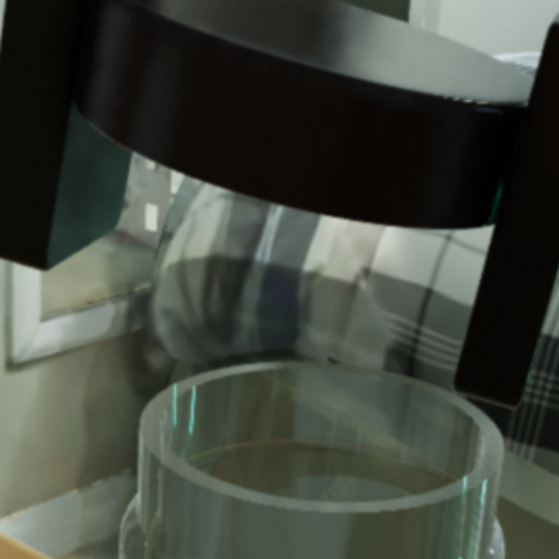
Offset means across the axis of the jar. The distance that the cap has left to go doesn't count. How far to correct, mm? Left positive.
-4 mm
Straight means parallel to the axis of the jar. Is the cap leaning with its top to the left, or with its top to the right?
Top to the right
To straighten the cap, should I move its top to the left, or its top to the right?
Top to the left
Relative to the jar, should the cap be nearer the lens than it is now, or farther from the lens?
Nearer
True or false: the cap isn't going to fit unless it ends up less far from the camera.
True
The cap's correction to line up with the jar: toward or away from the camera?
Toward
